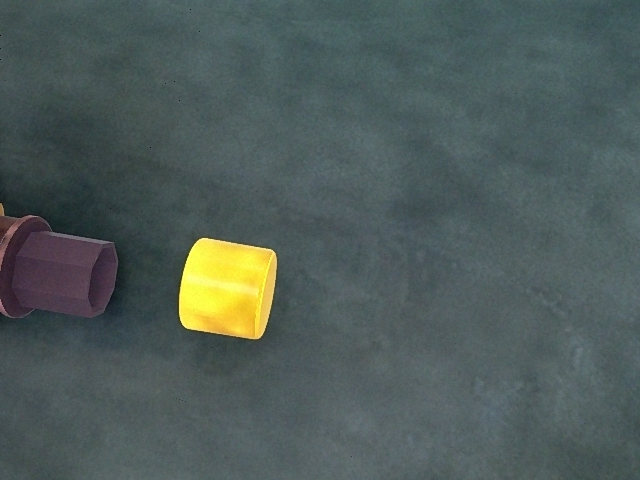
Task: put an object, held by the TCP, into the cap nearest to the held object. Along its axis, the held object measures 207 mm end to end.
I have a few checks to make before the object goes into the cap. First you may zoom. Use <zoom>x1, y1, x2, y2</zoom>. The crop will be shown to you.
<zoom>0, 150, 290, 440</zoom>
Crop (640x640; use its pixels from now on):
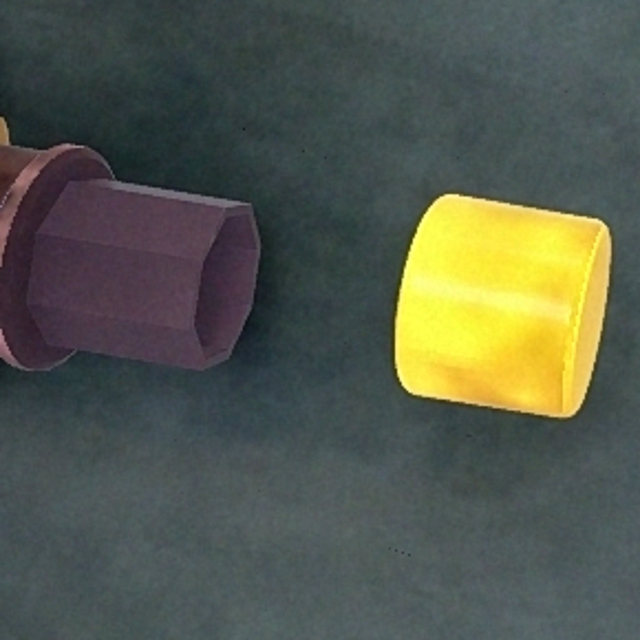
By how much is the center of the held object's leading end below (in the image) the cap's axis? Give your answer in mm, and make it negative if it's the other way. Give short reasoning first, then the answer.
Leading end at (228, 285), cap at (424, 291)
Gap along the axis ≈ 24.8 mm
Pushed straight in, it lands at (402, 314)
Its miss has a component of 26.2 px down in the image
Scale that way ≈ 7.07 px/mm
Offset = 26.2 / 7.07 = 3.7 mm
Answer: 3.7
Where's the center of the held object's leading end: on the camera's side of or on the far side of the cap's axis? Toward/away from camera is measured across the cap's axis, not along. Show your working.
Leading end at (228, 285), cap at (424, 291)
Gap along the axis ≈ 24.8 mm
Pushed straight in, it lands at (402, 314)
Its miss has a component of 17.9 px towards the camera
Scale that way ≈ 1.81 px/mm
Offset = 17.9 / 1.81 = 9.9 mm
Answer: Camera's side
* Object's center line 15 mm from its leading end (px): (123, 268)
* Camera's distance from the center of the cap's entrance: 19.5 cm
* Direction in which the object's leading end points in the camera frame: [0.99, 0.16, -0.02]
